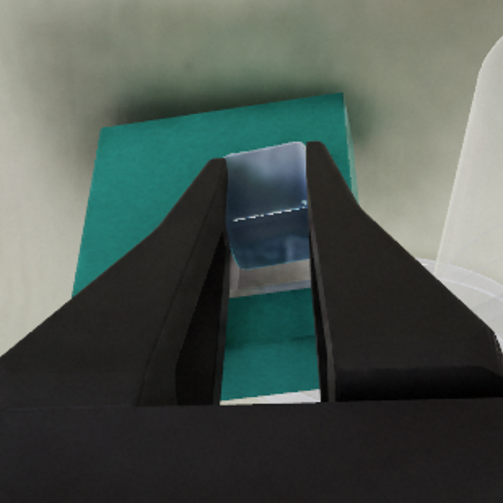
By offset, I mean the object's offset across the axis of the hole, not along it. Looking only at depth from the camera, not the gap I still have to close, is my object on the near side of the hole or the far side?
It's on the near side.
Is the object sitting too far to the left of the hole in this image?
No
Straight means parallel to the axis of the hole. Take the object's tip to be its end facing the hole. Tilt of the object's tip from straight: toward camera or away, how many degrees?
Away, 5°
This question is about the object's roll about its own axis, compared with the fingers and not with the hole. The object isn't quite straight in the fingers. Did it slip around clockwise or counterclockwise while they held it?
It slipped around counterclockwise, 5 degrees.
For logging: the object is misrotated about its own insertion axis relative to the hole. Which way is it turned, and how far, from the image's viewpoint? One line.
counterclockwise 3 degrees
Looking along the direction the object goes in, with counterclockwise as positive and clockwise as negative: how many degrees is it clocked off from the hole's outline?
3°
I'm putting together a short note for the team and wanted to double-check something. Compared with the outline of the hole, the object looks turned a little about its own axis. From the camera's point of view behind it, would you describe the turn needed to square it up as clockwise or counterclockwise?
Clockwise
